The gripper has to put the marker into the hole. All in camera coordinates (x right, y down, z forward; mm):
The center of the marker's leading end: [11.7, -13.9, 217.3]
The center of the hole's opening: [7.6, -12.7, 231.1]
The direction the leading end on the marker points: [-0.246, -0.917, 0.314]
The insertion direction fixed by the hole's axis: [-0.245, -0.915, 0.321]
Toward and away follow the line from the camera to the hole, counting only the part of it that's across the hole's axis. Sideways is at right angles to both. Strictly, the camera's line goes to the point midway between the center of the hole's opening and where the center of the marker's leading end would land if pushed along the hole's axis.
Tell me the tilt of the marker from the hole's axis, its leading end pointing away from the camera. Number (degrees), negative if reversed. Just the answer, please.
0
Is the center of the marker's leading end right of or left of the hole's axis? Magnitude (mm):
Right, 5 mm
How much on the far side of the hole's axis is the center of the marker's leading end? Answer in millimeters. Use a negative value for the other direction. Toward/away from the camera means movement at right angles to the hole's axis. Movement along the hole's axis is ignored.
-13
